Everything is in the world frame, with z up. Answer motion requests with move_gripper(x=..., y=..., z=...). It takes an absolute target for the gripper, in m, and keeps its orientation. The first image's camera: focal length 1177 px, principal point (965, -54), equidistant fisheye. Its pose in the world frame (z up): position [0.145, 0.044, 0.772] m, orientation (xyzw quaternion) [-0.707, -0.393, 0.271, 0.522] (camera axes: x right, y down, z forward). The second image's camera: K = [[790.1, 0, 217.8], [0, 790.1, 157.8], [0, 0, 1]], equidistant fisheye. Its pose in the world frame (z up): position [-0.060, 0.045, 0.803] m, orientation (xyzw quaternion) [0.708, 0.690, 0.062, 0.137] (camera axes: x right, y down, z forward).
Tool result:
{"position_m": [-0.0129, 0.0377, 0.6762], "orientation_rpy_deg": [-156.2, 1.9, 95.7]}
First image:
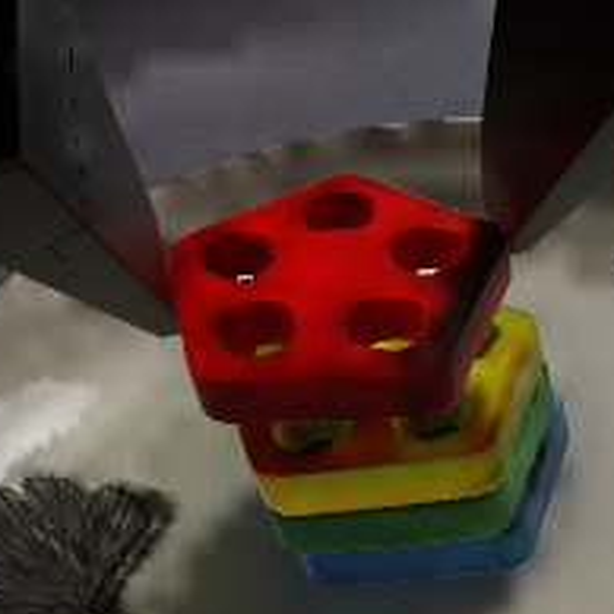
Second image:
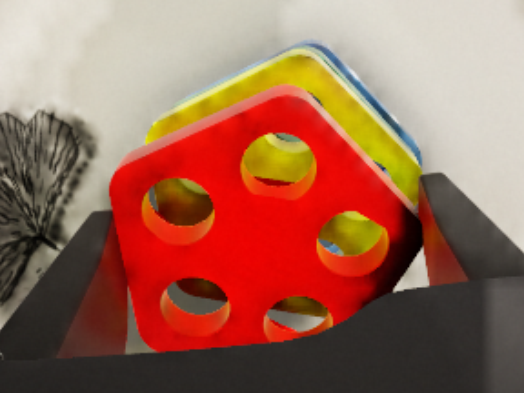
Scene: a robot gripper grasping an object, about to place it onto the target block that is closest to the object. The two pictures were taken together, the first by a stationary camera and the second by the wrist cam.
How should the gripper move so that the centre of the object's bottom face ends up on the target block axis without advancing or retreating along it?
move_gripper(x=-0.0153, y=0.0407, z=0.6762)
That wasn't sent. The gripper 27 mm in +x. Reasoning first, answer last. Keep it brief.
Now at [-0.0129, 0.0377, 0.6762]
Move by [0.0270, 0.0000, 0.0000]
x: -0.0129 + 0.0270 = 0.0141
y: 0.0377 + 0.0000 = 0.0377
z: 0.6762 + 0.0000 = 0.6762
Final answer: move_gripper(x=0.0141, y=0.0377, z=0.6762)
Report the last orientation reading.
[-156.2, 1.9, 95.7]
